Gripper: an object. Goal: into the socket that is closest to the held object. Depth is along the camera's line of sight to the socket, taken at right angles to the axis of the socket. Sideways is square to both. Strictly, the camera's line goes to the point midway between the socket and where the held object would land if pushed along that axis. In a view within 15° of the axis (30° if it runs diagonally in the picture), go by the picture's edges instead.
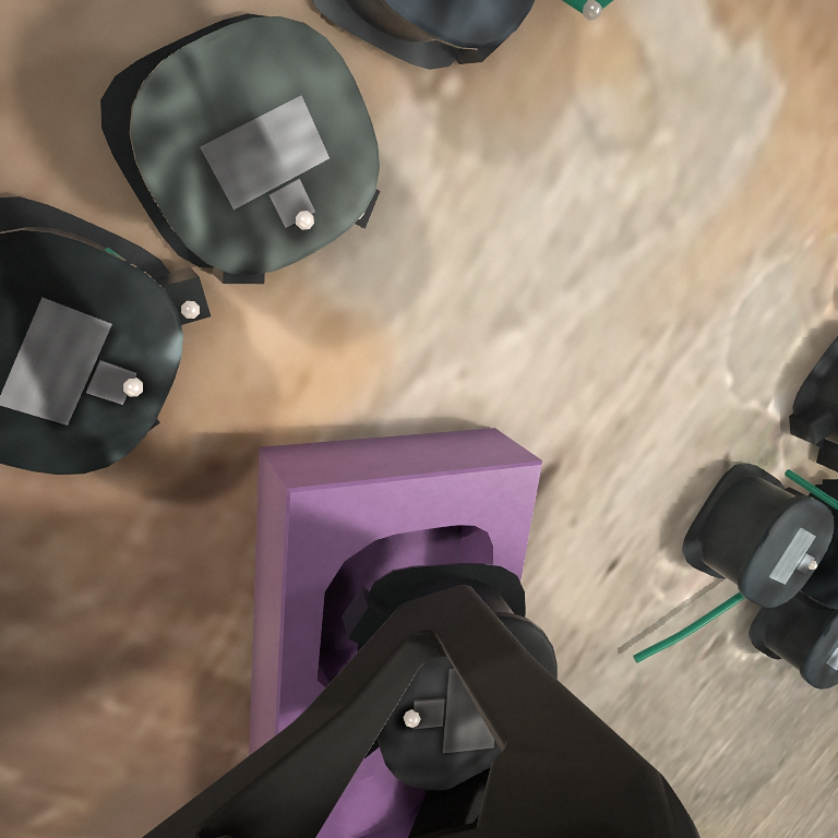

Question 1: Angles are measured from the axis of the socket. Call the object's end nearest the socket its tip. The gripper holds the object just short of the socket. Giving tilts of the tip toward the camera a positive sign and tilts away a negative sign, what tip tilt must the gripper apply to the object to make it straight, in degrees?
+14.2°

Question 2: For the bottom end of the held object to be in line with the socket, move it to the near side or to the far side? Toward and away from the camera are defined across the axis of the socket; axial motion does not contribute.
near side

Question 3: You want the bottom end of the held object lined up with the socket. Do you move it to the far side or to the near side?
near side

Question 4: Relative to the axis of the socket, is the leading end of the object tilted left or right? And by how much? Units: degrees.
6.6° right

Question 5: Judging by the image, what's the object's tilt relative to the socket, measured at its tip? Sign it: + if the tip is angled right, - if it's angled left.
6.6°

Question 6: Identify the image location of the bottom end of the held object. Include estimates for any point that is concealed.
(432, 645)

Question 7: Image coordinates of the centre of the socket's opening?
(409, 608)

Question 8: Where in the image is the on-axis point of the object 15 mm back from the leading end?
(452, 688)

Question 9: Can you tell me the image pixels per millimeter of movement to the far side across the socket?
3.5

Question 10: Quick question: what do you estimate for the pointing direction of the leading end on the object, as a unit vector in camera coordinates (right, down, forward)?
[-0.23, -0.23, 0.95]

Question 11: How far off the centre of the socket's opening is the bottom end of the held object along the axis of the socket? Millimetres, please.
7.9 mm

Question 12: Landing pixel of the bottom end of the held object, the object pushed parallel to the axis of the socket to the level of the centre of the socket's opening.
(415, 622)

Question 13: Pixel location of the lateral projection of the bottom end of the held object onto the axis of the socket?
(426, 631)

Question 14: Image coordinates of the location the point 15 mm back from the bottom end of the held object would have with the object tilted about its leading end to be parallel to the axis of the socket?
(469, 695)
